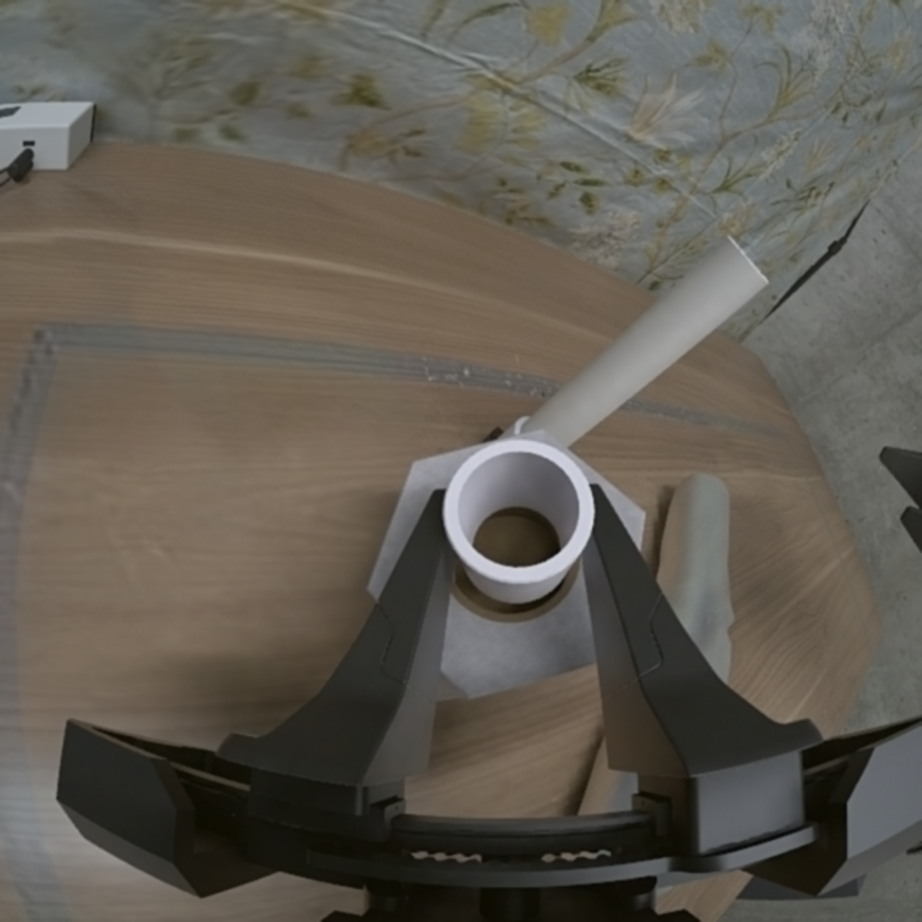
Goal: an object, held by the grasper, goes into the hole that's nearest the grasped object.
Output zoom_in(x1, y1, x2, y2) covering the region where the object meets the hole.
zoom_in(390, 460, 660, 730)
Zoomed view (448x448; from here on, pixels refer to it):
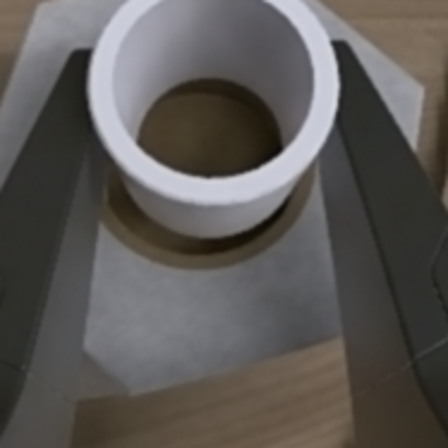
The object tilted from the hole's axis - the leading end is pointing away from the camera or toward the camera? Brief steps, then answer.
If it were straight, the object would be seen about 17° from end-on
It's seen about 13° from end-on
Its rear end leans 17 - 13 = 4° toward the camera, so its leading end points away from the camera
Final answer: Away
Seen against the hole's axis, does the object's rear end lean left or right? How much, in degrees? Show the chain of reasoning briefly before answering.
Leading end at (209, 147)
30 mm back along its center line: (212, 101)
If it were straight, that would be at (212, 87)
The difference has a component of 0.1 px left
At about 6.88 px/mm, that's 0.1 / 6.88 = 0.0 mm
Its rear end leans asin(0.0 / 30) = 0° that way
Final answer: 0°
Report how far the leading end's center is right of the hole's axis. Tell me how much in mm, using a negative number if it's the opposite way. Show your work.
Leading end at (209, 147), hole at (199, 153)
Gap along the axis ≈ 2.8 mm
Pushed straight in, it lands at (209, 151)
Its miss has a component of 10.1 px right
Scale that way ≈ 5.38 px/mm
Offset = 10.1 / 5.38 = 1.9 mm
Final answer: +1.9
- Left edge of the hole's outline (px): (96, 149)
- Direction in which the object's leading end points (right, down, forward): [0.10, 0.40, 0.91]
